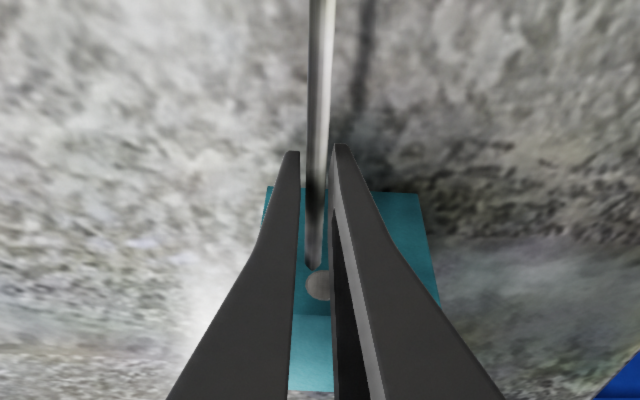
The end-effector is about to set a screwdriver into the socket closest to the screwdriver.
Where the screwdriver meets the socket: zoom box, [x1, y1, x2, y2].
[270, 180, 400, 310]
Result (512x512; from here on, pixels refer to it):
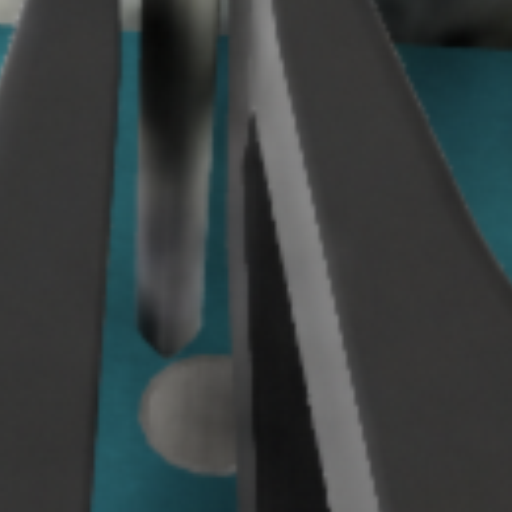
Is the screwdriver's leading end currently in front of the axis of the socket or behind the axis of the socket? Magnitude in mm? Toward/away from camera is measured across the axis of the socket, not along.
behind, 1.4 mm
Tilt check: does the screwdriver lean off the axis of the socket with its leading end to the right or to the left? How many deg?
0°
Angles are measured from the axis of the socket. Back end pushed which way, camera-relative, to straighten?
Away from the camera.
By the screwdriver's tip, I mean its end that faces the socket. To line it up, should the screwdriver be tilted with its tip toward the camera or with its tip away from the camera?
Tilt it 7° with its tip toward the camera.
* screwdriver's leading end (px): [167, 354]
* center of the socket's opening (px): [214, 413]
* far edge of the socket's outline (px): [216, 361]
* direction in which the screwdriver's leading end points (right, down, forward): [-0.03, 0.66, 0.75]
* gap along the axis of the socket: 5.2 mm
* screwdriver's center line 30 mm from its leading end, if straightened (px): [182, 69]
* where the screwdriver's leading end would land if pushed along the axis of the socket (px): [164, 395]
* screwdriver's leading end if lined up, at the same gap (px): [217, 372]
